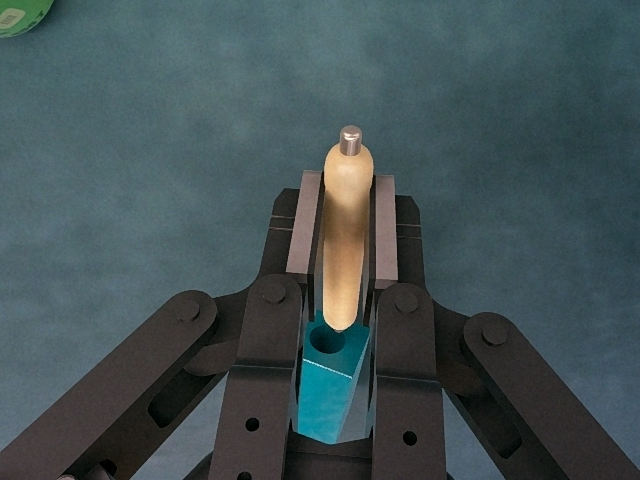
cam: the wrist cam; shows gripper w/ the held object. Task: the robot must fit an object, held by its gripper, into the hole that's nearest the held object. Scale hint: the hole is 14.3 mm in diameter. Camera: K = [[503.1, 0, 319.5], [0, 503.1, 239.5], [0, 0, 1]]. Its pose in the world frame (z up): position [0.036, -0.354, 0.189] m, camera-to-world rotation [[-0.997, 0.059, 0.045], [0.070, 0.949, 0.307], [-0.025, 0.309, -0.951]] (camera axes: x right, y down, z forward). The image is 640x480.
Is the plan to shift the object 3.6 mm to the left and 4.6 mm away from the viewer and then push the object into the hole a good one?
Not yet. That move goes the wrong way. Tilt the object's rear end 4° to the right and 14° away from the viewer, pivoting on its leading end. Shift the object 3.6 mm to the left and 4.6 mm toward the viewer. Then slide it straight in.
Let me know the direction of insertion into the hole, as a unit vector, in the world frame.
[0.19, 0.92, -0.33]
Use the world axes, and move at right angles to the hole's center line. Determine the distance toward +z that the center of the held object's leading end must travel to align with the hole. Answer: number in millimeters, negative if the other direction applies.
4.0
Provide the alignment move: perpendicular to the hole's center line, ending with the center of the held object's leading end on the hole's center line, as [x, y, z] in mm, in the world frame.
[4.3, 0.5, 4.0]
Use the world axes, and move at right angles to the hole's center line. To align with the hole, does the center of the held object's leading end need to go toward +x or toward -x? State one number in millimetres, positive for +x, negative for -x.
4.3
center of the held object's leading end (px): (338, 329)
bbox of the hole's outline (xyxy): [309, 325, 345, 353]
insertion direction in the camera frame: [-0.12, 0.78, 0.61]
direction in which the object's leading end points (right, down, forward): [0.00, 0.63, 0.78]
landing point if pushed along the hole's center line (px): (338, 332)
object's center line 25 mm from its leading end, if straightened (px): (348, 283)
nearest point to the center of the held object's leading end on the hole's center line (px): (328, 335)
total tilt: 15°
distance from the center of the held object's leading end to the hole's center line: 5.8 mm
